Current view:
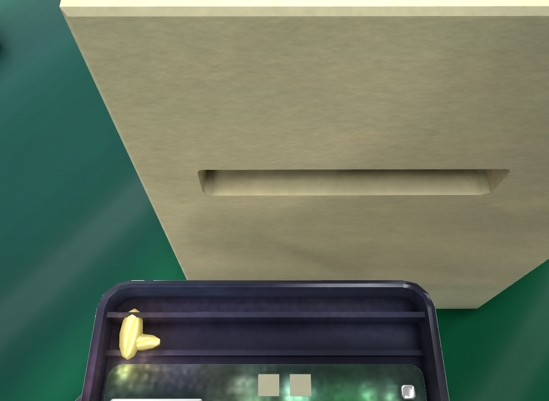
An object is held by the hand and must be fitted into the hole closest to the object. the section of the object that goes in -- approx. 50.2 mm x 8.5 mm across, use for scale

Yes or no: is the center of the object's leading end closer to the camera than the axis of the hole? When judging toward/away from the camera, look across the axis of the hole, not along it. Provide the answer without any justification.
no
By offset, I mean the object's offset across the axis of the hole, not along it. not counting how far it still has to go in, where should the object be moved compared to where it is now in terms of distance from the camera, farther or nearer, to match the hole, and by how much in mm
nearer, 0.6 mm
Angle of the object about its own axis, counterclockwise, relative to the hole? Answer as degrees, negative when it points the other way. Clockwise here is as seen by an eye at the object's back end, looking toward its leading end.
0
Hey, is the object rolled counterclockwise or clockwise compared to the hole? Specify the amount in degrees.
0 degrees
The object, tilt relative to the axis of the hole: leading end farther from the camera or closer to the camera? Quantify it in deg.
farther, 3 degrees
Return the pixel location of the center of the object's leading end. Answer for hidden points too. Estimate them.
(266, 287)
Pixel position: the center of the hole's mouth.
(350, 182)
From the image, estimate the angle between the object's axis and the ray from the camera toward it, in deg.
70 degrees
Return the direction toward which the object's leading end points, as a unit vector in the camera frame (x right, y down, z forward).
[0.00, -0.87, 0.49]
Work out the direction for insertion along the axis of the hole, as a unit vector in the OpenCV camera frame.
[0.00, -0.90, 0.44]
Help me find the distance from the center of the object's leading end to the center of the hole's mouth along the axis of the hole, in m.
0.0176 m
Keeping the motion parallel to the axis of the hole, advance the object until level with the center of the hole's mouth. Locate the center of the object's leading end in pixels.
(266, 188)
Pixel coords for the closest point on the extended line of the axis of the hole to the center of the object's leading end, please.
(358, 283)
